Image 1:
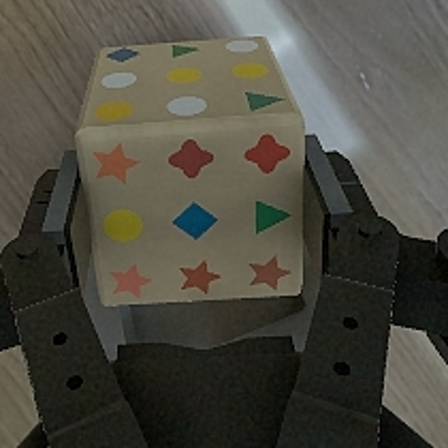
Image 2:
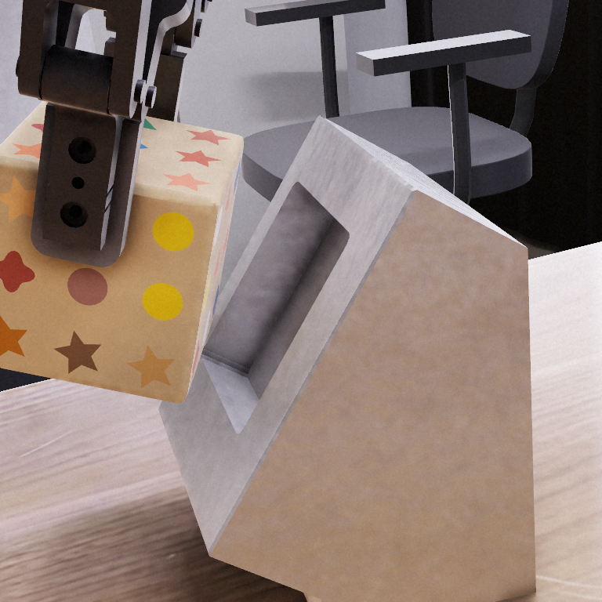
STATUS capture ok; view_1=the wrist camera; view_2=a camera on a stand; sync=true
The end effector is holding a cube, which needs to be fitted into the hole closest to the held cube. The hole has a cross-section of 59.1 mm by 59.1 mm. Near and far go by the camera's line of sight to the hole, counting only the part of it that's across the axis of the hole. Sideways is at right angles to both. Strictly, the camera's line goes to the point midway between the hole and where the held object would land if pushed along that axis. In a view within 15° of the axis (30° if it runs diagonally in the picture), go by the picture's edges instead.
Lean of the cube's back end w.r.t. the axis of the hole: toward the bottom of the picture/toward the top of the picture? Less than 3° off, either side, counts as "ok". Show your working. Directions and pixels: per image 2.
Leading end at (216, 265)
50 mm back along its center line: (34, 229)
If it were straight, that would be at (47, 185)
The difference has a component of 45.9 px toward the bottom of the picture
At about 3.81 px/mm, that's 45.9 / 3.81 = 12.0 mm
Its back end leans asin(12.0 / 50) = 14° that way, so its leading end points toward the top of the picture
So: Down
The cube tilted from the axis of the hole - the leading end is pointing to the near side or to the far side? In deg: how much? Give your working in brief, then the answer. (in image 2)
If it were straight, the cube would be seen about 73° from end-on
It's seen about 94° from end-on
Its back end leans 94 - 73 = 21° to the far side, so its leading end points to the near side
So: 21° to the near side
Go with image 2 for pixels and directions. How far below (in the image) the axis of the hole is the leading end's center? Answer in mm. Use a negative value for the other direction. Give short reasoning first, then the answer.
Leading end at (216, 265), hole at (269, 300)
Gap along the axis ≈ 16.1 mm
Pushed straight in, it lands at (268, 290)
Its miss has a component of 9.1 px toward the top of the picture
Scale that way ≈ 3.68 px/mm
Offset = 9.1 / 3.68 = 2.5 mm
So: -2.5
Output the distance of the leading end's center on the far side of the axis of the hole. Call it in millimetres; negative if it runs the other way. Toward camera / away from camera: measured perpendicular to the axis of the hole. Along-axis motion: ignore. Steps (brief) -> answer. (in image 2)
Image 2: leading end at (216, 265), hole at (269, 300)
Image 1: leading end at (195, 236), hole at (193, 259)
Let g be the gap along the axis, d the offset away from image 2's camera, and s the offset downward in image 2
s ≈ -2.5 mm
In image 2 it looks 16.7 mm out along the axis: 0.94 g + 0.33 d = 16.7
In image 1 it looks 4.4 mm across the axis (right is positive): 1.0 d = 4.4
Solving: g = 16.2 mm, d = 4.4 mm
So: +4.4
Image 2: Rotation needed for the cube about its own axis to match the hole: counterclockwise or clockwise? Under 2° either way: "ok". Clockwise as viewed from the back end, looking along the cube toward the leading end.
Counterclockwise
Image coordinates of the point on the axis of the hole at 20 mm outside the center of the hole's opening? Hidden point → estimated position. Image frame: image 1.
(177, 231)
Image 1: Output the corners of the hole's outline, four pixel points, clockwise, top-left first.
(101, 221), (242, 162), (309, 307), (133, 380)
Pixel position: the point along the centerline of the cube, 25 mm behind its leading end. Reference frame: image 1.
(190, 171)
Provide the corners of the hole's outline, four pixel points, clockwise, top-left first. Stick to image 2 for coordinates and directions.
(296, 179), (352, 235), (238, 437), (199, 355)
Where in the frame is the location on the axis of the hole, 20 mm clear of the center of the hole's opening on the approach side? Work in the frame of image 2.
(204, 270)
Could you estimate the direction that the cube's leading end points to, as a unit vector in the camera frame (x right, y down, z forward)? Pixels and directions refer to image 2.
[0.98, 0.20, 0.00]
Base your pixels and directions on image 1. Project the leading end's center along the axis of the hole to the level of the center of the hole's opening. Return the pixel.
(207, 258)
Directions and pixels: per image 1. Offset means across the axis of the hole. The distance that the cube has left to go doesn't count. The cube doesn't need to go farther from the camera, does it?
Yes, it does.
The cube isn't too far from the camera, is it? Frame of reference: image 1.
No, it isn't.
